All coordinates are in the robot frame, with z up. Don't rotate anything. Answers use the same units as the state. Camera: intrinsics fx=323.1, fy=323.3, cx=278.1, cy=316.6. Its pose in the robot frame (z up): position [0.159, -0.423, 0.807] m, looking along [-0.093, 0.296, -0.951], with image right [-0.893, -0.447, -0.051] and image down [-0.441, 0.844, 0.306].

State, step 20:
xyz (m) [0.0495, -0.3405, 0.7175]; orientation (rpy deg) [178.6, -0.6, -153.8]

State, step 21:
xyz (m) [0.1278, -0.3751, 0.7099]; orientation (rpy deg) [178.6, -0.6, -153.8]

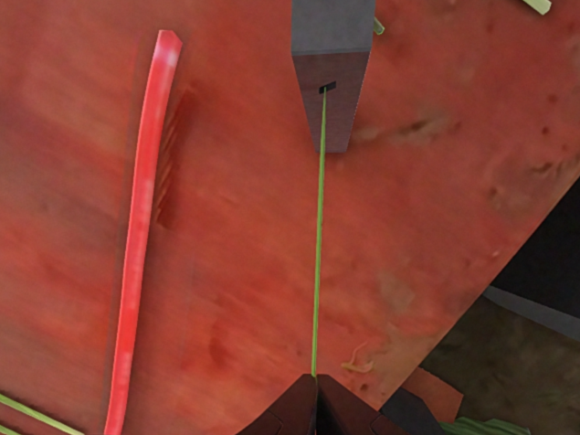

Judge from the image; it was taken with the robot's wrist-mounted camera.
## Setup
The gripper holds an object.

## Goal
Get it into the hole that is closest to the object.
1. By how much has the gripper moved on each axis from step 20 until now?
[0.0783, -0.0346, -0.0076]

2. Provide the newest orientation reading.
[178.6, -0.6, -153.8]

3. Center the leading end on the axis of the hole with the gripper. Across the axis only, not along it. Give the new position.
[0.1272, -0.3754, 0.7076]
